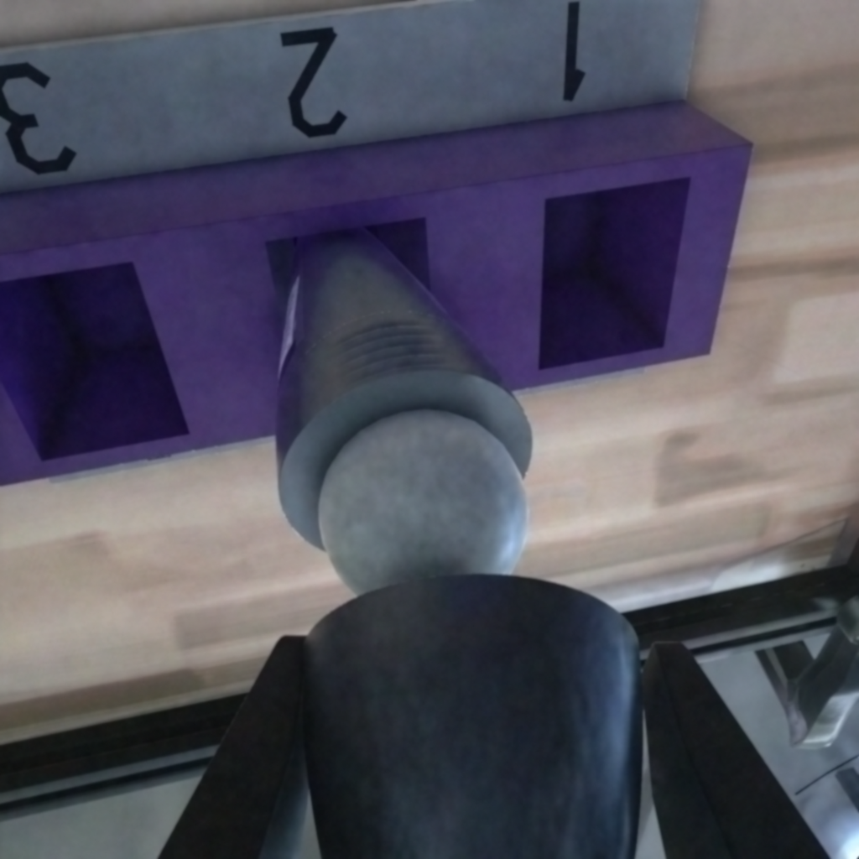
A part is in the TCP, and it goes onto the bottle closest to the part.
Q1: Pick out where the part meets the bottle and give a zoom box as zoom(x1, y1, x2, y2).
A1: zoom(180, 359, 680, 859)
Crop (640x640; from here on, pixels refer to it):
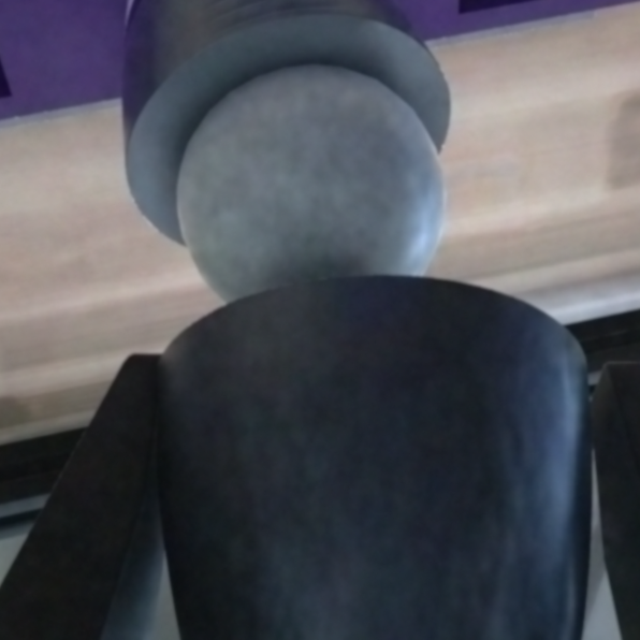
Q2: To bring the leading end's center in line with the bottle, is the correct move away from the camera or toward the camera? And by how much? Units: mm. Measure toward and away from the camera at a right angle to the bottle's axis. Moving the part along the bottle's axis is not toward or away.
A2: Toward, 1 mm
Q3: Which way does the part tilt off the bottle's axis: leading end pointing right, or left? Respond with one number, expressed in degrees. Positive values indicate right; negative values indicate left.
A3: 14
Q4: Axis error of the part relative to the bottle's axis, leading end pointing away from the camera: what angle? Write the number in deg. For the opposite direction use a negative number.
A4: -6
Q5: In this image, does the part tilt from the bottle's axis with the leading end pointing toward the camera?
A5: Yes
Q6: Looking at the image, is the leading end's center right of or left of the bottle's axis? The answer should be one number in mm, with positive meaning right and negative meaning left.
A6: 0
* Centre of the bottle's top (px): [344, 299]
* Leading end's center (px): [369, 388]
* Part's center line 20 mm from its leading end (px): [377, 593]
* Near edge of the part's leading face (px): [327, 275]
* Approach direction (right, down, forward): [-0.22, -0.61, 0.76]
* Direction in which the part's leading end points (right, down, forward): [0.00, -0.73, 0.68]
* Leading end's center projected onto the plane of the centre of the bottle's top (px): [342, 303]
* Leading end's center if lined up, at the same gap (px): [371, 385]
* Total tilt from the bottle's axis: 15 degrees
